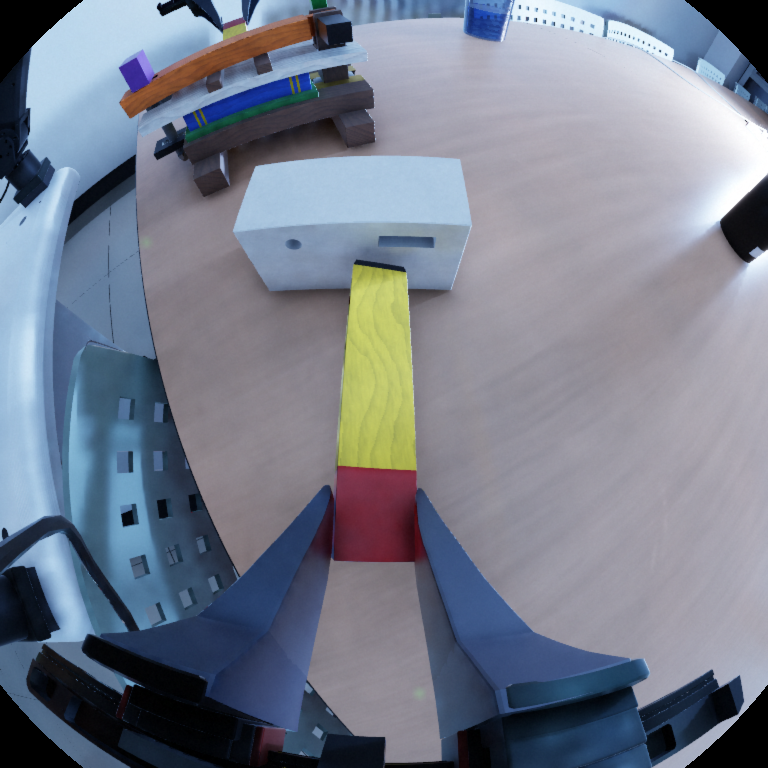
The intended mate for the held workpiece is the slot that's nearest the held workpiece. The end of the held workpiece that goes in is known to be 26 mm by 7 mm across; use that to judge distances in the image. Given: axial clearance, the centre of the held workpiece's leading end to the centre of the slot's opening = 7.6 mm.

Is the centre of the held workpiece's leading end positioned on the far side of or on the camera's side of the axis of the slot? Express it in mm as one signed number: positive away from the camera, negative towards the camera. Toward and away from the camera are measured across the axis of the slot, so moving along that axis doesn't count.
8.1
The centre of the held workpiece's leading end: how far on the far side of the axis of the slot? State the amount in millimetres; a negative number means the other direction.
8.1
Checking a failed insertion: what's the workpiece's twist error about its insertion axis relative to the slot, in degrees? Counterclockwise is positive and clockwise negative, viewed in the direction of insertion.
-12°
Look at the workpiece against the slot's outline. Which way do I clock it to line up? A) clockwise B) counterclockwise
B
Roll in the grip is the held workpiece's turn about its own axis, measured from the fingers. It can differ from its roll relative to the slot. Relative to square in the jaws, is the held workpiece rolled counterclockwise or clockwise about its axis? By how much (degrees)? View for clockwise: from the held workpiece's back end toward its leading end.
clockwise, 13 degrees
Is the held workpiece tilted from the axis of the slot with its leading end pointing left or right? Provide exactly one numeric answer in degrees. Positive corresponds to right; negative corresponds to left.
0
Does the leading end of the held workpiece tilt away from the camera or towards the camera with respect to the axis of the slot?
away
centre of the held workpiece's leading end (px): [380, 263]
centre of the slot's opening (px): [406, 241]
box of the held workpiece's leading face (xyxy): [355, 258, 404, 268]
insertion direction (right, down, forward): [0.02, -0.97, 0.25]
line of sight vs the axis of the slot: 52 degrees
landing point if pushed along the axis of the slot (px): [380, 251]
